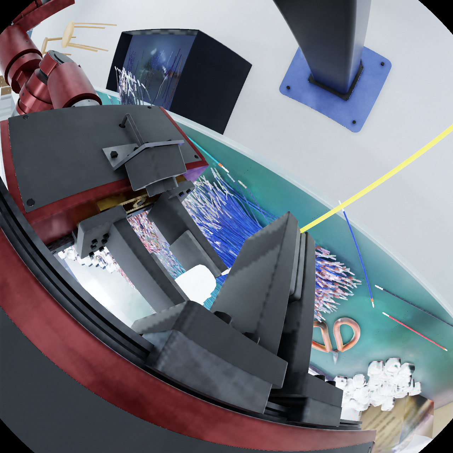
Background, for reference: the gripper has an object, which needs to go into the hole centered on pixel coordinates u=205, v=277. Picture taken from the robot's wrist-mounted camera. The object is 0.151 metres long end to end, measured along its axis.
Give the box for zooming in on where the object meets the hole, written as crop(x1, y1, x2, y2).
crop(170, 220, 270, 320)
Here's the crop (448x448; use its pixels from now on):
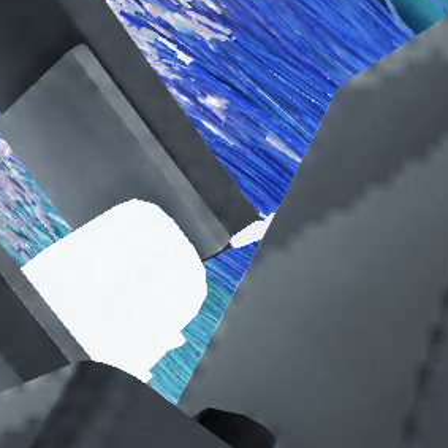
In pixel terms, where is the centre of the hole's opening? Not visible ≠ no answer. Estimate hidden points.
[161, 257]
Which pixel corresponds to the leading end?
[234, 242]
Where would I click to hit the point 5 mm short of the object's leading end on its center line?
[258, 230]
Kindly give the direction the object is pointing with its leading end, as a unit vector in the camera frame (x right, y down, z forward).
[-0.62, 0.47, 0.63]
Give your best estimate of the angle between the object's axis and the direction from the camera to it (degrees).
43
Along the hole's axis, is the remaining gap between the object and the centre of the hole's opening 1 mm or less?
No
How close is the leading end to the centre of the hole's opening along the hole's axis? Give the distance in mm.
12.7 mm
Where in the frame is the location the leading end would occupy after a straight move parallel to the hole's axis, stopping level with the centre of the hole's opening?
[179, 269]
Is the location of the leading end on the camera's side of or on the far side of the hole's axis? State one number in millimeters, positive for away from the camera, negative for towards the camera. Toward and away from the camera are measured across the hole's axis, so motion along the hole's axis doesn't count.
+2.1
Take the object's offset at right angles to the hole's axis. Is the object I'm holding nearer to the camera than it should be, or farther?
It's farther than it should be.
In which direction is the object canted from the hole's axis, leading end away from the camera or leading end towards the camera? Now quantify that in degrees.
1° away
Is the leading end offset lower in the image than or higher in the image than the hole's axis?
Lower
